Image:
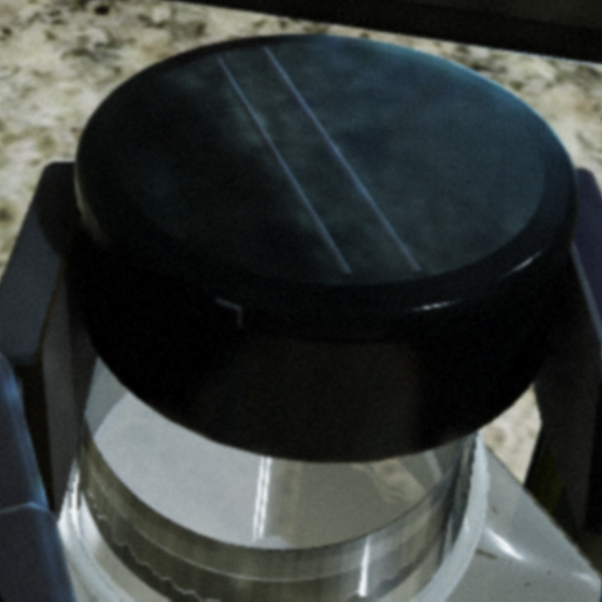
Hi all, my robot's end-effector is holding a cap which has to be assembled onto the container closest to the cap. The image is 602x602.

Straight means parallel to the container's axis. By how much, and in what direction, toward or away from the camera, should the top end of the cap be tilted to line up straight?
9° toward the camera

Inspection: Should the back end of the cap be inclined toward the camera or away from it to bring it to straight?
The back end should be inclined 9° toward the camera.

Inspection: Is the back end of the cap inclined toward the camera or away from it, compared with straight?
The back end is inclined 9° away from the camera.

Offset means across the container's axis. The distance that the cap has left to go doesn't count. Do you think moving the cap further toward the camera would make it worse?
No

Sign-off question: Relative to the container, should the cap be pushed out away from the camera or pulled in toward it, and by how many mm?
In toward the camera, 5 mm

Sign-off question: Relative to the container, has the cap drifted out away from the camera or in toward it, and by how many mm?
Out away from the camera, 5 mm

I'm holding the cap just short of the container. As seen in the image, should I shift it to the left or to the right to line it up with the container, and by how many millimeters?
To the left, 4 mm

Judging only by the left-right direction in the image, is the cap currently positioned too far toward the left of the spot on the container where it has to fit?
No
